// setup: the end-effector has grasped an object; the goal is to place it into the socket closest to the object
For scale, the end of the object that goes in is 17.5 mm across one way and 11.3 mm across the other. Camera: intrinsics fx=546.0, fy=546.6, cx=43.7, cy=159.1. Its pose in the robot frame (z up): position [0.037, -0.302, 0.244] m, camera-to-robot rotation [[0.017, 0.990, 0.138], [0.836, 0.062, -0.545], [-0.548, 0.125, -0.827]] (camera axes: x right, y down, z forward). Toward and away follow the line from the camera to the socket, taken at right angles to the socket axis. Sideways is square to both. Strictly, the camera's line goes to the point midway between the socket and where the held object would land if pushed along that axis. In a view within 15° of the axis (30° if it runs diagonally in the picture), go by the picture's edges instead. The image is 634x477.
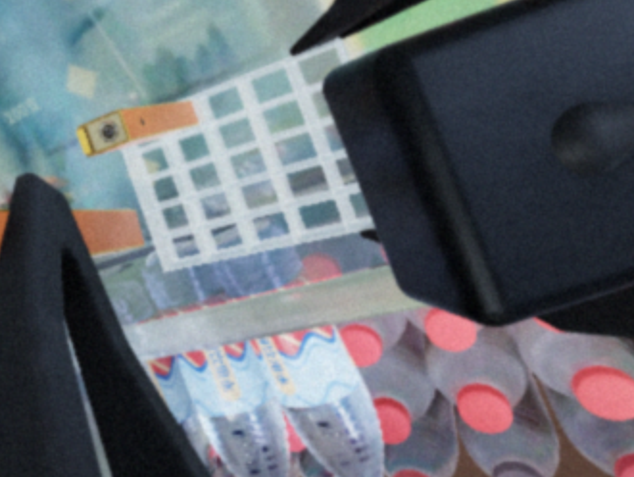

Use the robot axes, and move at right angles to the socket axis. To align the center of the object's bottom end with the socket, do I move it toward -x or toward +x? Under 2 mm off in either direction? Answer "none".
-x
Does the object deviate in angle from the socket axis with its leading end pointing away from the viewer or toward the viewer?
away
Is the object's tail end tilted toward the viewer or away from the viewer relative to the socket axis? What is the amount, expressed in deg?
10.6° toward
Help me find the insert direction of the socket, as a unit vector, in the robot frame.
[0.00, 0.00, -1.00]
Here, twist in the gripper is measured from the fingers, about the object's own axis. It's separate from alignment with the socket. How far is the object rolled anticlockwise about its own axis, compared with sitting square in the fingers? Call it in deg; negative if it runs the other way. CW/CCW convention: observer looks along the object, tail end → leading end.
-1.0
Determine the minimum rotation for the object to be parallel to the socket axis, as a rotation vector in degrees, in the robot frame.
[5, 12, 0]
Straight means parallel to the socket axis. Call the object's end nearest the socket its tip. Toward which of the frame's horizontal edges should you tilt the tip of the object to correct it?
Toward the top edge
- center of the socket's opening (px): (197, 181)
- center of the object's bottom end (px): (114, 234)
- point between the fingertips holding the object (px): (1, 196)
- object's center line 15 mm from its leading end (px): (94, 236)
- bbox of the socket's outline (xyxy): [173, 160, 223, 201]
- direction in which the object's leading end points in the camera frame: [0.47, 0.08, 0.88]
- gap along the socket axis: 0.0834 m
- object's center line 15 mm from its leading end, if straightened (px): (90, 246)
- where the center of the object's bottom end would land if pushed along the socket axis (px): (199, 187)
